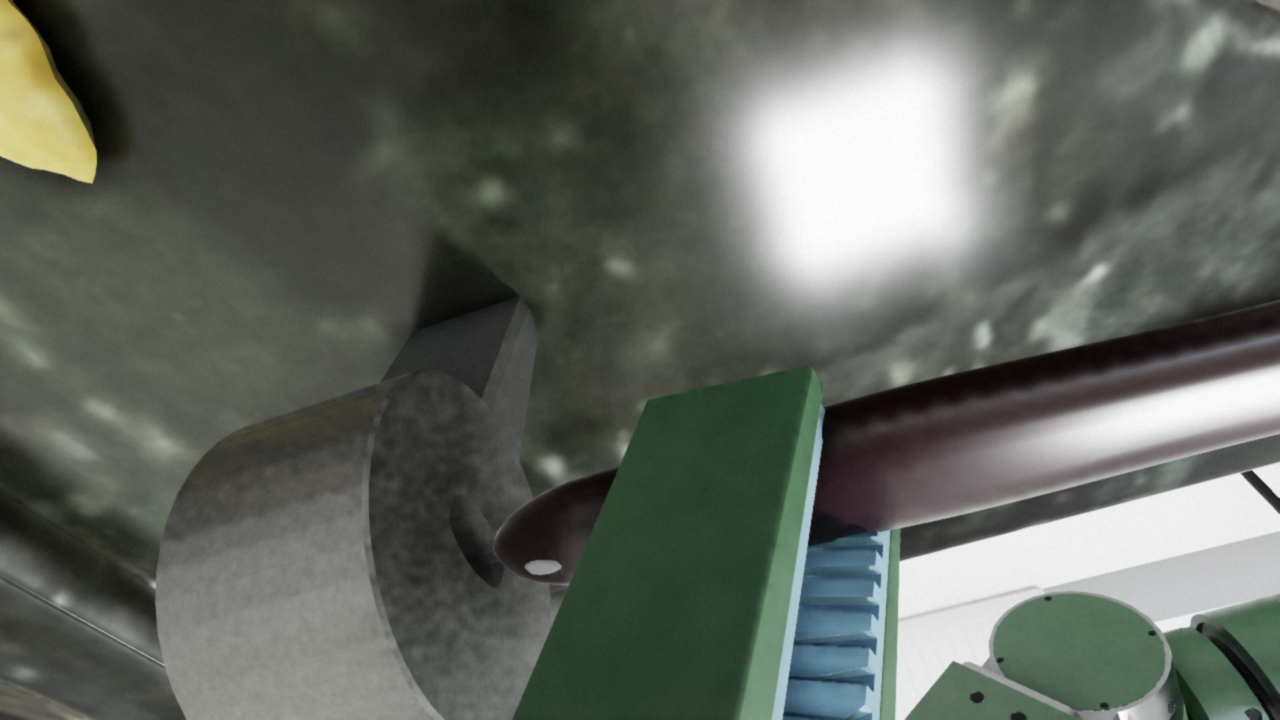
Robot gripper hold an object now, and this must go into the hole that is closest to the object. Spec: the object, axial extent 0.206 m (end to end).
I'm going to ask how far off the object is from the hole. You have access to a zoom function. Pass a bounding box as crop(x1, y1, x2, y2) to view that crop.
crop(380, 430, 620, 670)
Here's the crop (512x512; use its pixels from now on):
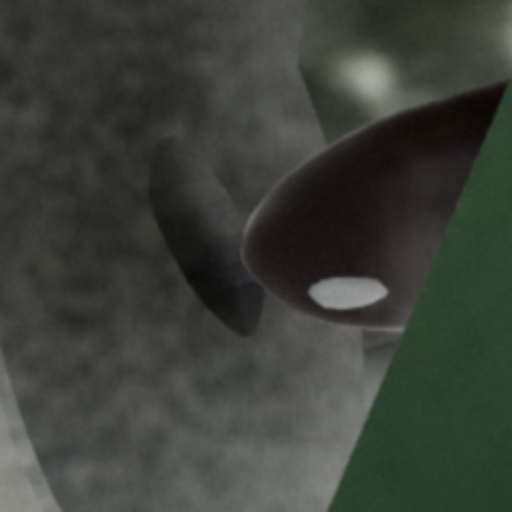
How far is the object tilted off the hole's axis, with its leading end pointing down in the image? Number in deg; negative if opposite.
-1
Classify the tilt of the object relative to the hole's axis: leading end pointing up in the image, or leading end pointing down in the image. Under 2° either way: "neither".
neither
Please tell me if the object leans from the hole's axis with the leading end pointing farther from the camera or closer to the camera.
Farther
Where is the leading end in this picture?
(269, 267)
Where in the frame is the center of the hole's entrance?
(209, 237)
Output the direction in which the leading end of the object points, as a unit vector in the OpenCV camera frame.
[-0.82, 0.32, 0.48]
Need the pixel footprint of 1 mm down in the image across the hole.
13.0
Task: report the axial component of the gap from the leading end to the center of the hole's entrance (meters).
0.005 m
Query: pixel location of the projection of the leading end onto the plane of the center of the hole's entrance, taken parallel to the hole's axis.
(216, 281)
